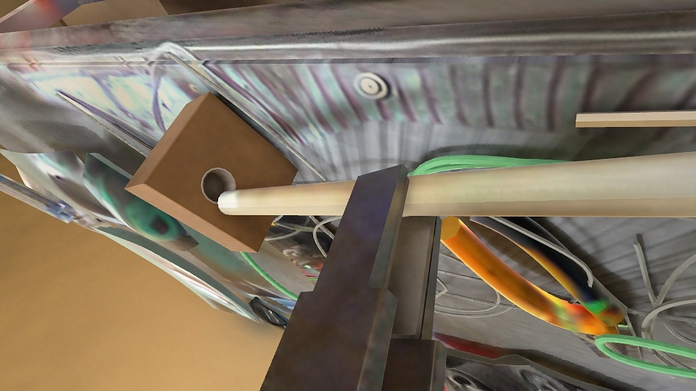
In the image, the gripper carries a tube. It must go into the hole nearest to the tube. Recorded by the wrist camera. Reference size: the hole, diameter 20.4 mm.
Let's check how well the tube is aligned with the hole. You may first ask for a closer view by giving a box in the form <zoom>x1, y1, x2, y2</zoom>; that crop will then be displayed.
<zoom>190, 140, 310, 260</zoom>
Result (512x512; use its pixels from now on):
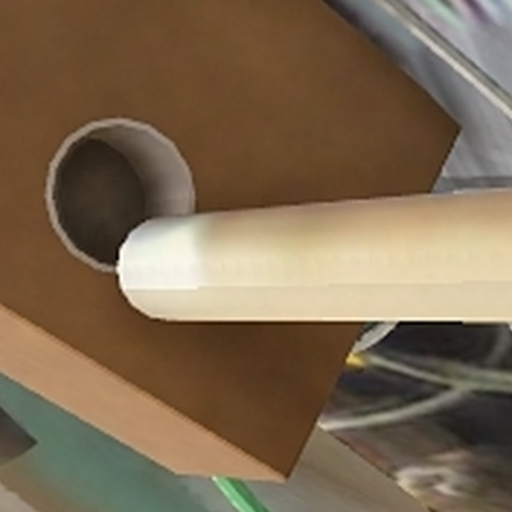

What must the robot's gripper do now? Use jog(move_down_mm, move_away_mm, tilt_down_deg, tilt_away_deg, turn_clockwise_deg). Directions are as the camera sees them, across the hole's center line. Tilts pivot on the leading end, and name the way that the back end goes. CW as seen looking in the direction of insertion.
jog(-11.1, -3.3, -2, -1, 0)
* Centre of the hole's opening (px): (123, 196)
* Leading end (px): (163, 268)
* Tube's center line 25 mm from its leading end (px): (260, 264)
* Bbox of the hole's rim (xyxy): [53, 125, 188, 266]
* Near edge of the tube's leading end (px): (115, 275)
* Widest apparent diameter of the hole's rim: 146 px
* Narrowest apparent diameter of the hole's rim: 134 px
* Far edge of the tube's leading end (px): (210, 260)
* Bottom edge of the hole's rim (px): (134, 267)
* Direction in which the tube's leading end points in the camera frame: [-0.74, 0.03, 0.67]
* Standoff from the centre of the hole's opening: 2.2 mm
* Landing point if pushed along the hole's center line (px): (156, 268)
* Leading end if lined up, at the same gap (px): (130, 194)
